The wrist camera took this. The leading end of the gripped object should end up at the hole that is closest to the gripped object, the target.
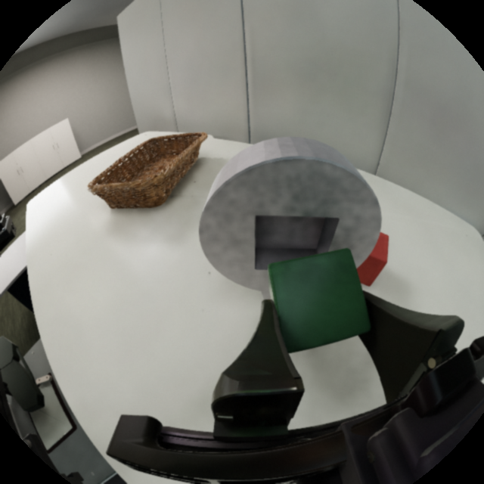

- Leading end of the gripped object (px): (304, 267)
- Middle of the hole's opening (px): (293, 247)
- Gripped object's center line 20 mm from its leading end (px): (310, 297)
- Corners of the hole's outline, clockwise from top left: (254, 215), (339, 218), (320, 270), (254, 269)
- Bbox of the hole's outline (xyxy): [254, 215, 339, 270]
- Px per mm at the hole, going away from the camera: 1.0
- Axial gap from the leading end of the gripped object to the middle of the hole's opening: 12.5 mm
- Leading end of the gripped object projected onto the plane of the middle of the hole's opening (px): (301, 253)
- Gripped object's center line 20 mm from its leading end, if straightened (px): (307, 294)

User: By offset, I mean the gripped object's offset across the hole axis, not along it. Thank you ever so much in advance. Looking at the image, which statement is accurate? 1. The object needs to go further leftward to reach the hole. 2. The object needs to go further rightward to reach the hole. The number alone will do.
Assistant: 1

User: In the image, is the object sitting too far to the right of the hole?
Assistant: Yes

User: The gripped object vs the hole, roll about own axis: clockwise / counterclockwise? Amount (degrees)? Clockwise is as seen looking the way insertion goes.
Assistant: 5 degrees counterclockwise

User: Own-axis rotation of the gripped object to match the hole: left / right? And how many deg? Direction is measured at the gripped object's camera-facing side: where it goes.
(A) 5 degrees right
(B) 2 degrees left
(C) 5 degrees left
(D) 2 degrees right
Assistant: A

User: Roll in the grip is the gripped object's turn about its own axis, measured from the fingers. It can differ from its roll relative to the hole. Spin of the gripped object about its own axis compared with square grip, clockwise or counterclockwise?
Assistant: Counterclockwise

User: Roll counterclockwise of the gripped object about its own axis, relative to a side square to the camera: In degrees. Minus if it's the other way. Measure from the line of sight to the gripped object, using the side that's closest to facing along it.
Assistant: -13

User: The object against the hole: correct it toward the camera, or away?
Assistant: toward the camera

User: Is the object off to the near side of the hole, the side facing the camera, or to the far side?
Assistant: far

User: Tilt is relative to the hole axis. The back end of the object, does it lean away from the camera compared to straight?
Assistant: Yes

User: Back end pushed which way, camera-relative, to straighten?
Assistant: Toward the camera.

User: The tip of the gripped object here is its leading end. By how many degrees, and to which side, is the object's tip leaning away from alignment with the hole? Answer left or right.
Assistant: 6 degrees, left
